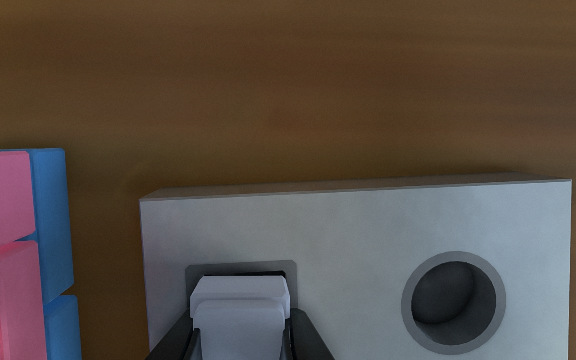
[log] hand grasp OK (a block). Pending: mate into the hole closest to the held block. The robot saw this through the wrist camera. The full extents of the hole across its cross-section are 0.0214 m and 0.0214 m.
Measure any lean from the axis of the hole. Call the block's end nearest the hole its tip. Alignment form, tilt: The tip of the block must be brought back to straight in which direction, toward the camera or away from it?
The tip must be brought back 5° toward the camera.
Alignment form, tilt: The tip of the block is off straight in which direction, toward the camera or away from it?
The tip is off straight by 5° away from the camera.
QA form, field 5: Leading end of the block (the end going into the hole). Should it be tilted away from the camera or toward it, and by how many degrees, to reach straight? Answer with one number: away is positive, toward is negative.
-5°
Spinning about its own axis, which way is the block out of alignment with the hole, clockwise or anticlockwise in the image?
It's out clockwise.
